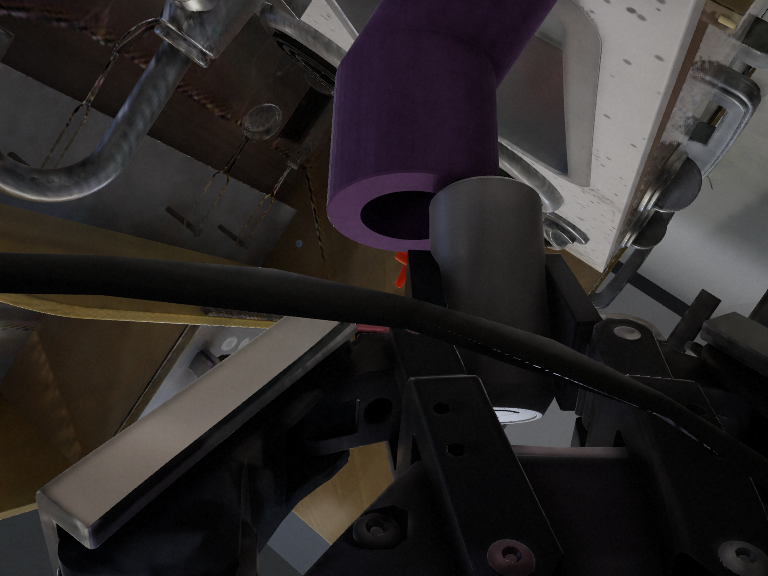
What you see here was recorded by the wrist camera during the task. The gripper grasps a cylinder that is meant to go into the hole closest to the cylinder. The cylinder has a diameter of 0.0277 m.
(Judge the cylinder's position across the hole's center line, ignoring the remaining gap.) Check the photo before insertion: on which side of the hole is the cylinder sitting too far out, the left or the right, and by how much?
The right, 18.6 mm

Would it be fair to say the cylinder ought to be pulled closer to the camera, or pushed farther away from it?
pushed

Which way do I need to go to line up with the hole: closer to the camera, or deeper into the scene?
Deeper into the scene.
